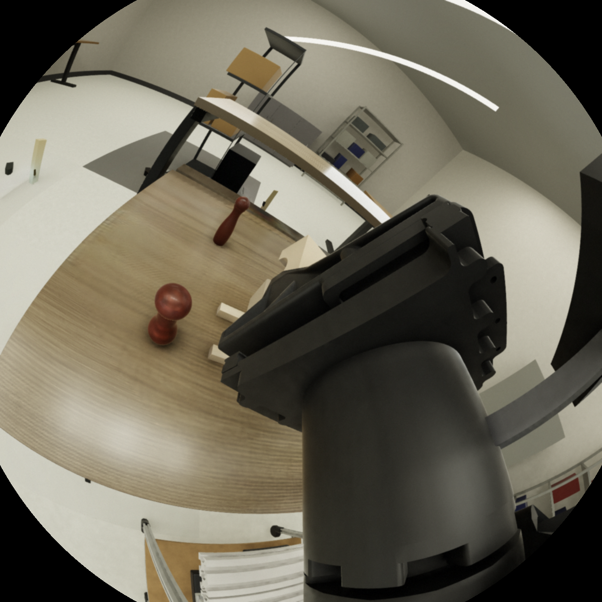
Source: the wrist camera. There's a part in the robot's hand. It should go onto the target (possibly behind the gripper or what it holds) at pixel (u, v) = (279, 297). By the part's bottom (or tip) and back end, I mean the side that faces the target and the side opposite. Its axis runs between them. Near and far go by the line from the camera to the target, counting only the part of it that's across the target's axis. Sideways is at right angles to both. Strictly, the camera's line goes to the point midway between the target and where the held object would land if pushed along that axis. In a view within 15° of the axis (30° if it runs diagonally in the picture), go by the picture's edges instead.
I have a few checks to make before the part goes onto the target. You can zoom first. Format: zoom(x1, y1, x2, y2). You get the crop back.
zoom(210, 220, 340, 350)
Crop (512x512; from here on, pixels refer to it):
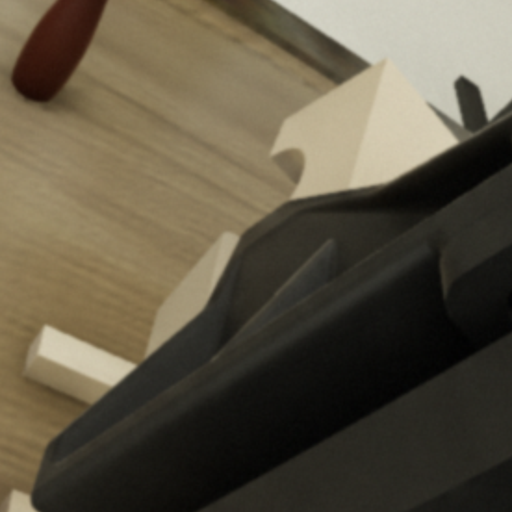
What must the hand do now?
Swing the part's back end 15 degrees left, pivoting on its bottom. Turn it 4 degrees counterclockwise, as seen from its back end. Shift the part 3.7 mm right and 3.0 mm towards the camera. Then guide it straight on.
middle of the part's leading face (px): (296, 256)
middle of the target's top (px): (273, 306)
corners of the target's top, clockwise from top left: (225, 225), (332, 290), (324, 393), (202, 326)
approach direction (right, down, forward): [-0.61, 0.56, 0.56]
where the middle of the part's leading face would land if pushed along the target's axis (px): (266, 287)
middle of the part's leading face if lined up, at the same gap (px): (303, 275)
